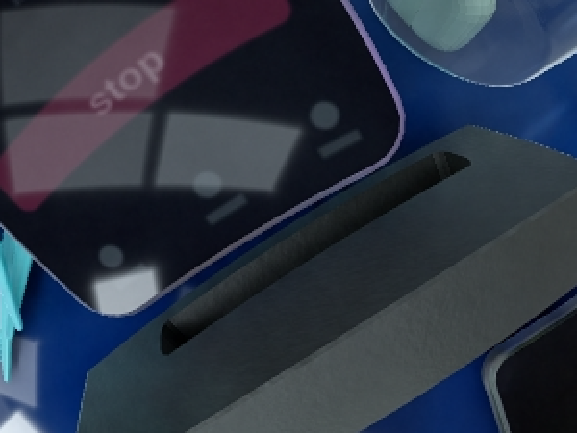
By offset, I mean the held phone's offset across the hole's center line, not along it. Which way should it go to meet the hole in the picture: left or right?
Right
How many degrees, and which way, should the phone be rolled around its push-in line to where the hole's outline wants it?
8° counterclockwise.
